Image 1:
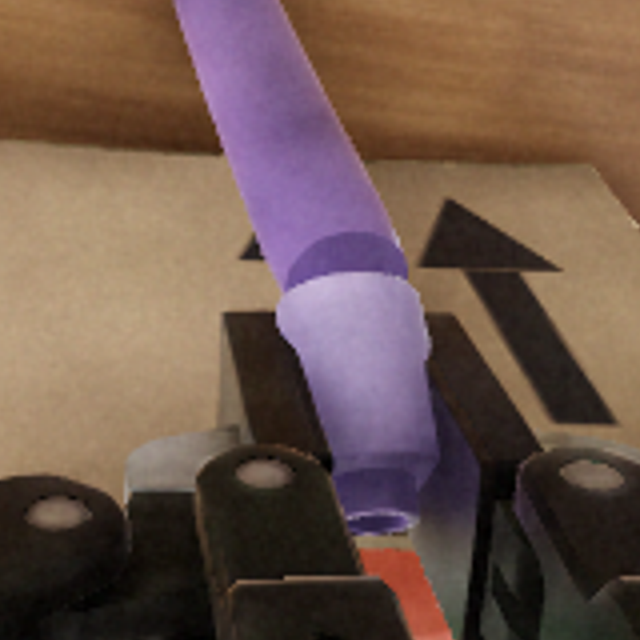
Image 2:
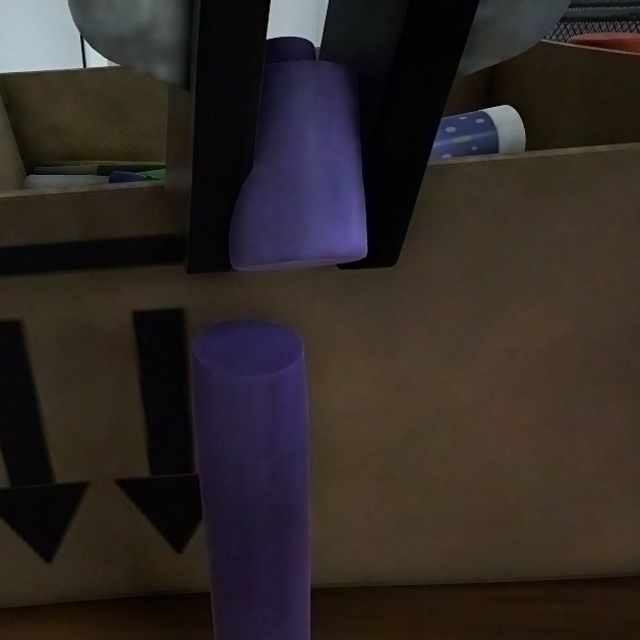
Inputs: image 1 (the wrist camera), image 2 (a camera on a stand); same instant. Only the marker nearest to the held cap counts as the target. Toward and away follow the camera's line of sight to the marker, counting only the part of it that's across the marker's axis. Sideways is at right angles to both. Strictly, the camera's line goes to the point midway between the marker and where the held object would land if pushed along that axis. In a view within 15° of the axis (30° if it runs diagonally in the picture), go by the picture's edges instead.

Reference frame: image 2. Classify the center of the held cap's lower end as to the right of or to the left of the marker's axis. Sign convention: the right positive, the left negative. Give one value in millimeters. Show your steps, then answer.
Leading end at [298, 264], marker at [246, 344]
Gap along the axis ≈ 15.3 mm
Pushed straight on, it lands at [296, 373]
Its miss has a component of 49.5 px to the right
Scale that way ≈ 7.58 px/mm
Offset = 49.5 / 7.58 = 6.5 mm
Answer: 6.5

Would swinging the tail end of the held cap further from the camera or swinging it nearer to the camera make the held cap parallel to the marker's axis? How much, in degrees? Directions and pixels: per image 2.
Nearer, 28 deg

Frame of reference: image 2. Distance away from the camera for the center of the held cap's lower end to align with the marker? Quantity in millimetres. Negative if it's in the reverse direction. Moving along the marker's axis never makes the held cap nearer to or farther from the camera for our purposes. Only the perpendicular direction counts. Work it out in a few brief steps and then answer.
Image 2: leading end at [298, 264], marker at [246, 344]
Image 1: leading end at [346, 301], marker at [346, 282]
Let g be the gap along the axis, d the offset away from image 2's camera, and s the offset to the right in image 2
s ≈ 6.5 mm
In image 2 it looks 9.3 mm out along the axis: 0.86 g + 0.51 d - 0.02 s = 9.3
In image 1 it looks -0.7 mm across the axis (right is positive): -0.62 d - 0.78 s = -0.7
Solving: g = 15.1 mm, d = -7.0 mm
Answer: 7.0

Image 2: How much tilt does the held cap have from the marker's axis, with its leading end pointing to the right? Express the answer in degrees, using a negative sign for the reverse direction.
4
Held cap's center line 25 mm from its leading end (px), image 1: [371, 515]
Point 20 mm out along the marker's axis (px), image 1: [387, 384]
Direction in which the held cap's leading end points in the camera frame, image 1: [0.00, -0.89, 0.46]
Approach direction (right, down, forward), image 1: [-0.04, -0.57, 0.82]
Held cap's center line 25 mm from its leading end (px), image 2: [280, 59]
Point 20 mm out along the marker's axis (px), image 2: [243, 208]
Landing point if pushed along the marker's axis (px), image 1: [317, 227]
